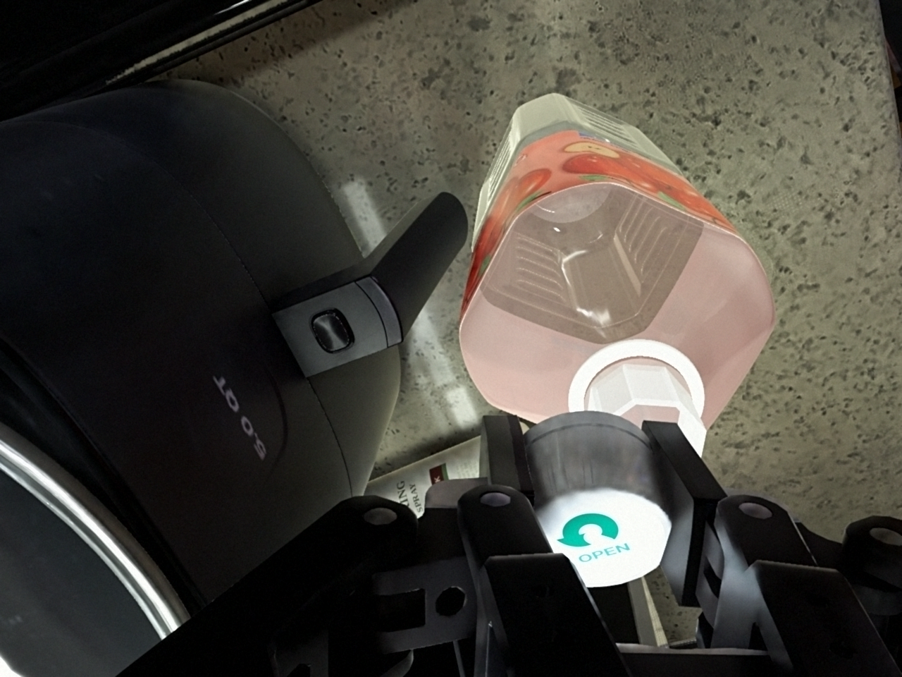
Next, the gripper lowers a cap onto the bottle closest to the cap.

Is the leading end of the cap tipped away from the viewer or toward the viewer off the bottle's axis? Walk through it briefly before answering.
Leading end at (581, 464)
20 mm back along its center line: (592, 538)
If it were straight, that would be at (590, 522)
The difference has a component of 18.0 px away from the viewer
At about 4.23 px/mm, that's 18.0 / 4.23 = 4.3 mm
Its rear end leans asin(4.3 / 20) = 12° that way, so its leading end points toward the viewer
=> toward

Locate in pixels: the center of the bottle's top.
(649, 446)

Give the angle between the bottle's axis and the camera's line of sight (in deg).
33 degrees

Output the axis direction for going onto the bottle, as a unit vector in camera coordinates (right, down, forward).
[0.07, -0.40, 0.91]

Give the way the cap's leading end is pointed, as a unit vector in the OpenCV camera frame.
[0.03, -0.59, 0.81]

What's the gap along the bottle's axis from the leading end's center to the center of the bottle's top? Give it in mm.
6.6 mm

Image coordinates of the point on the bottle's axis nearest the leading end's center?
(654, 463)

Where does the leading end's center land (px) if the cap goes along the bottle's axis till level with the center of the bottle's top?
(578, 448)
